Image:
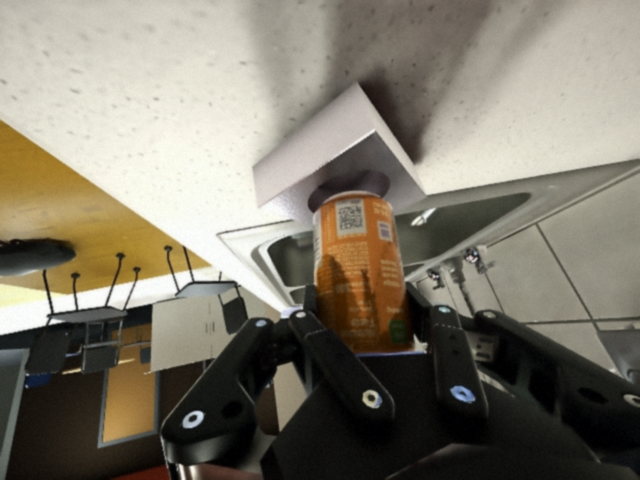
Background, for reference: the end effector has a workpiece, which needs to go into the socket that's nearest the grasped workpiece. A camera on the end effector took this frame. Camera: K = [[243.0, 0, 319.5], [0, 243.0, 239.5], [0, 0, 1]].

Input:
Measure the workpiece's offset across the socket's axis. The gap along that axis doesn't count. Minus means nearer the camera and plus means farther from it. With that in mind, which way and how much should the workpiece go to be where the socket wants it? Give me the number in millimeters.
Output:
-4 mm
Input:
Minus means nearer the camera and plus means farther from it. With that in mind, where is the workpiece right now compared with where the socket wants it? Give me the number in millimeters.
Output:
+4 mm
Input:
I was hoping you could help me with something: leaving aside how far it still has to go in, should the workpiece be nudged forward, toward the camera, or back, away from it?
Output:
forward
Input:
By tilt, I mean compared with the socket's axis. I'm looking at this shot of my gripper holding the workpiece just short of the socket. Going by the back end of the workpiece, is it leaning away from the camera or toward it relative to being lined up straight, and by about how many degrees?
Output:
Toward the camera, 4°
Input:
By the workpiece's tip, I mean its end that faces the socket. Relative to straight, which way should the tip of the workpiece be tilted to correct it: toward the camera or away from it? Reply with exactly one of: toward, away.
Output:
toward
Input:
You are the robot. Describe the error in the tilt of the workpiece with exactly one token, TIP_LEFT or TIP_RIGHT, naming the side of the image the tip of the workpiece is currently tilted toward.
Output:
TIP_RIGHT
